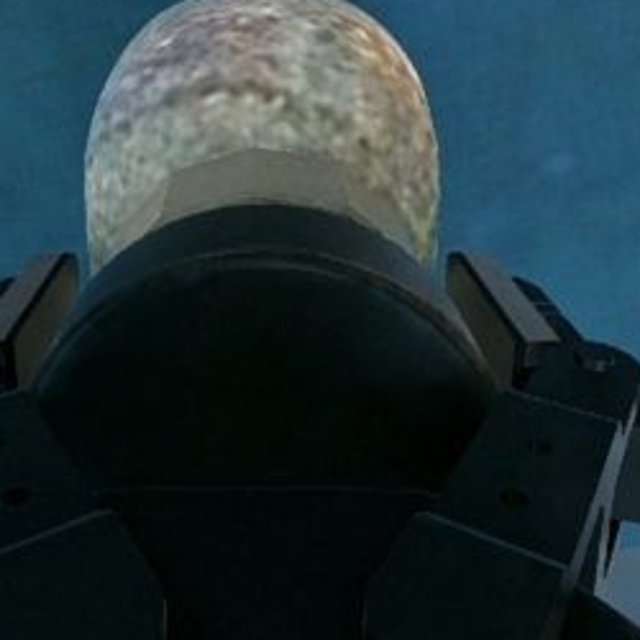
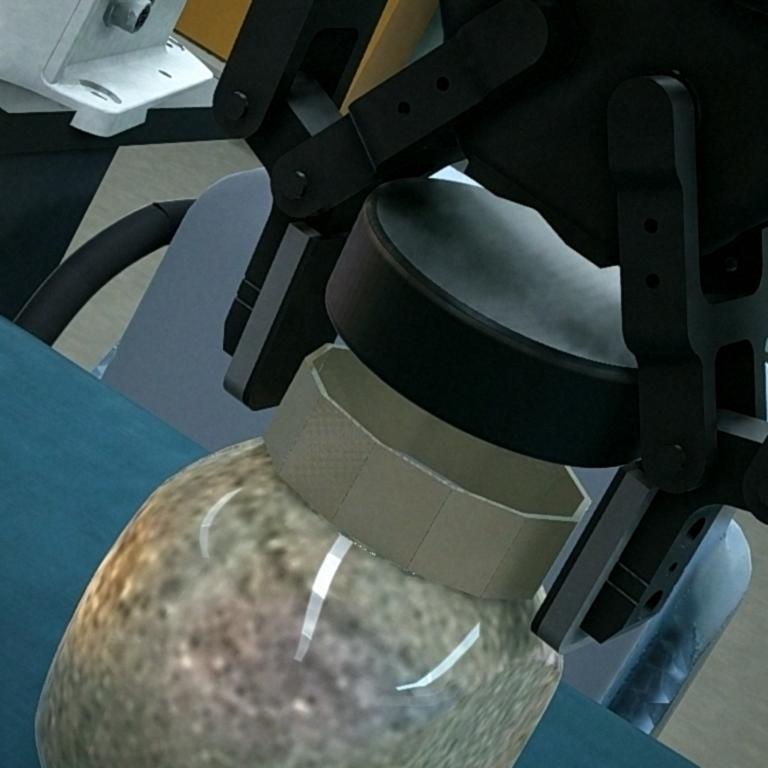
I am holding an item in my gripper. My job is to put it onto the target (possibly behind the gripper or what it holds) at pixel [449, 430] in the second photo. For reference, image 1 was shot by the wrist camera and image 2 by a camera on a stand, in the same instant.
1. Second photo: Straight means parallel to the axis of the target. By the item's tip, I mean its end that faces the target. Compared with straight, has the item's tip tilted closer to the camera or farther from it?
Farther from the camera.

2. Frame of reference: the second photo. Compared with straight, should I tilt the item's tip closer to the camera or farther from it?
Closer to the camera.

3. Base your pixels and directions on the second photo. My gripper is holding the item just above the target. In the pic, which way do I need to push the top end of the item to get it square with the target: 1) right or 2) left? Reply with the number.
1
